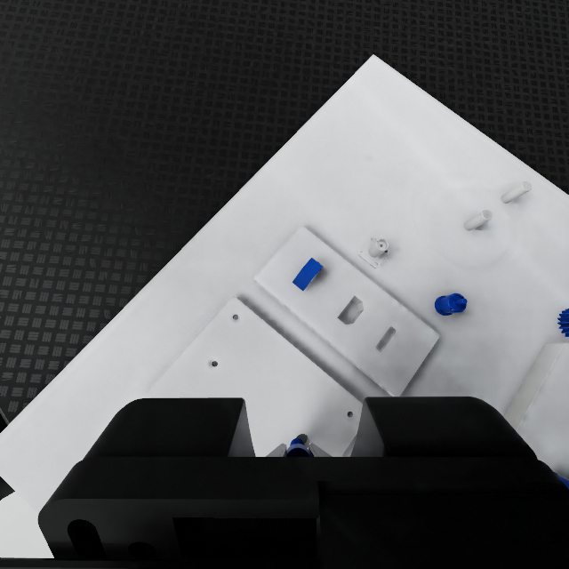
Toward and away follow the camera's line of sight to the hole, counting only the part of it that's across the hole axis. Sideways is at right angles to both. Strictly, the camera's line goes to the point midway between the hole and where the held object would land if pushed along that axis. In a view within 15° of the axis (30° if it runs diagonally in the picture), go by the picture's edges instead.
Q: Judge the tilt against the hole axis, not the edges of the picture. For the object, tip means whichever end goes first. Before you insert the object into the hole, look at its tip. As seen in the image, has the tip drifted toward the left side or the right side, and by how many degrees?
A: The right side, 4 degrees

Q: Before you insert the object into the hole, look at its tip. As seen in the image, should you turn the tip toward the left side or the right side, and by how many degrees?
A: The left side, 4 degrees

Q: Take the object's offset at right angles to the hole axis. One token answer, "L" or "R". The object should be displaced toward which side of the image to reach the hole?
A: R

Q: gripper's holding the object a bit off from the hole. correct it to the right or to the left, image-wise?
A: to the right

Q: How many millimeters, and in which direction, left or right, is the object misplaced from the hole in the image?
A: 4 mm, left

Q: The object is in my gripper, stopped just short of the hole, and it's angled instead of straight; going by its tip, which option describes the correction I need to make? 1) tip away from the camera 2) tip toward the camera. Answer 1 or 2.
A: 2

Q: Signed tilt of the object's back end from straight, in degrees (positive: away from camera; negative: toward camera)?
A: -4°

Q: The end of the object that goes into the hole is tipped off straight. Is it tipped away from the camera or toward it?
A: away
